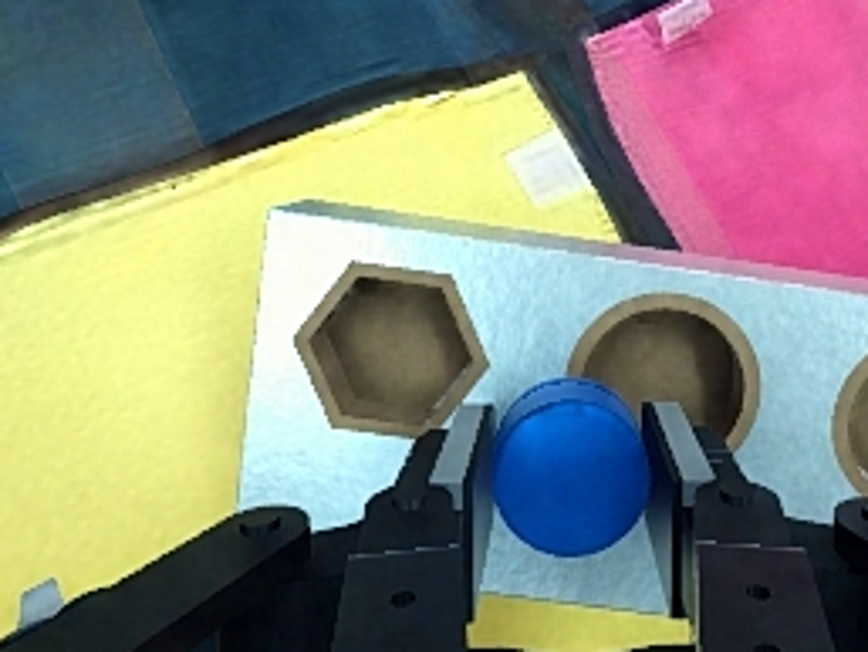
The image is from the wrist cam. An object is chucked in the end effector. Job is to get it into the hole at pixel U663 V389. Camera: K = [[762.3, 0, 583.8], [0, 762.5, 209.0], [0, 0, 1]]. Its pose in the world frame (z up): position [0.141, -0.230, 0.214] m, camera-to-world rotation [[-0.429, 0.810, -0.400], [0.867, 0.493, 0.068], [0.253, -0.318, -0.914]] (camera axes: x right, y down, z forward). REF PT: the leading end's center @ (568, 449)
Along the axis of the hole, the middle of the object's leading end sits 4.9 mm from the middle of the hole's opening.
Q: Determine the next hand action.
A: Tilt the object's tail end 4° farther from the camera, pivoting on its leading end. Move the object 21 mm right and 7 mm closer to the camera. Then push it straight in.
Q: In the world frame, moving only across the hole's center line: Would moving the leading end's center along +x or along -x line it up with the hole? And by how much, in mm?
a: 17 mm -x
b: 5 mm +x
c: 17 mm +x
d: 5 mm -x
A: a
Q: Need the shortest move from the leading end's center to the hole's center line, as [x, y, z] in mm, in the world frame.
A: [-16.8, 11.8, 9.0]
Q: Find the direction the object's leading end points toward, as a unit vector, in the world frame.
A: [-0.40, 0.03, -0.91]
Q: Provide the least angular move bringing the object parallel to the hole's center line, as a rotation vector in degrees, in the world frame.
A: [-1, 4, 1]
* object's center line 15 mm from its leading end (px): (570, 477)
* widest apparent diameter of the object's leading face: 148 px
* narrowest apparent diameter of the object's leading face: 146 px
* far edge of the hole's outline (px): (676, 467)
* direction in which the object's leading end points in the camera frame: [-0.03, -0.02, 1.00]
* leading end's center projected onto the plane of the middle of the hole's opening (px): (568, 439)
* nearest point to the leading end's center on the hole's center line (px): (666, 397)
